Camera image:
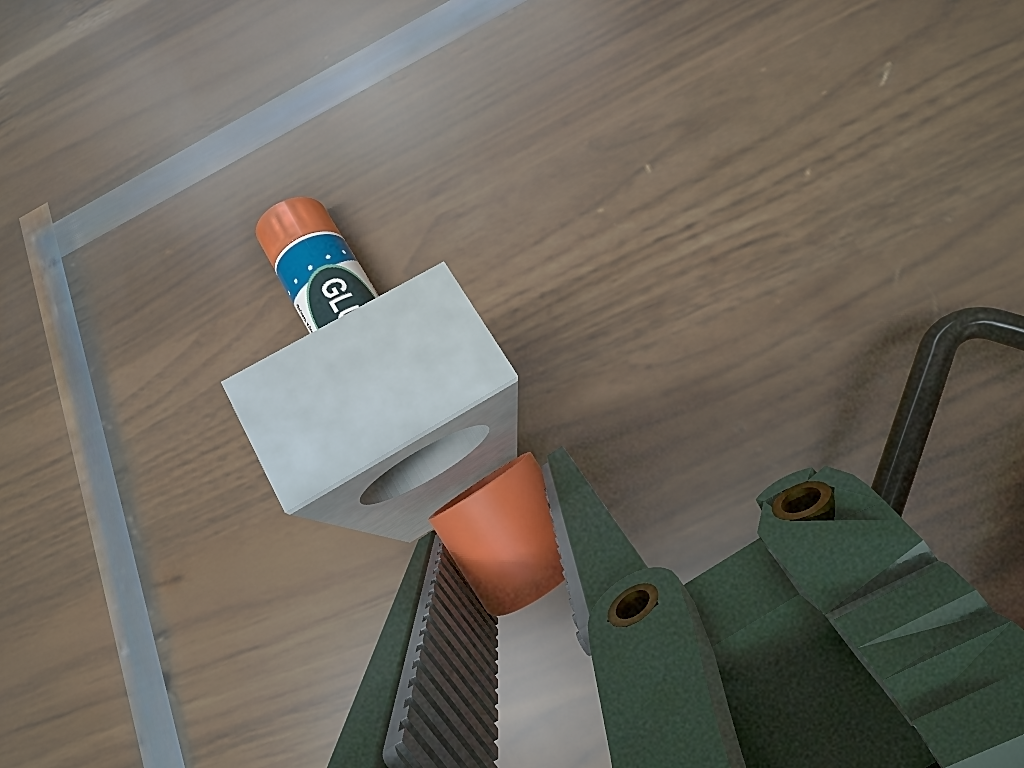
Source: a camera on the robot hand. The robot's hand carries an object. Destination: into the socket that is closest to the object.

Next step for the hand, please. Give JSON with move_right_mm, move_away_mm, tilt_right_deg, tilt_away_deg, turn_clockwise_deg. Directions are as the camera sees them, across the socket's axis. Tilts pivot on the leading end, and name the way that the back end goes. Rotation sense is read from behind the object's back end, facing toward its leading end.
{"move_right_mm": -7.4, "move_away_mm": -21.1, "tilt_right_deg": -2, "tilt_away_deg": -12, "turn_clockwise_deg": 0}
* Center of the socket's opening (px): [426, 465]
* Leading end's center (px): [479, 484]
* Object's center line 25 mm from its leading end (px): [539, 578]
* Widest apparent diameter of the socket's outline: 148 px
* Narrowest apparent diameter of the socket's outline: 31 px
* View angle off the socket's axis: 78°
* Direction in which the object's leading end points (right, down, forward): [-0.54, -0.84, 0.05]
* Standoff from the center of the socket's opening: 5 mm
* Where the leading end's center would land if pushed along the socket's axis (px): [467, 464]
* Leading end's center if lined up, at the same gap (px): [440, 489]
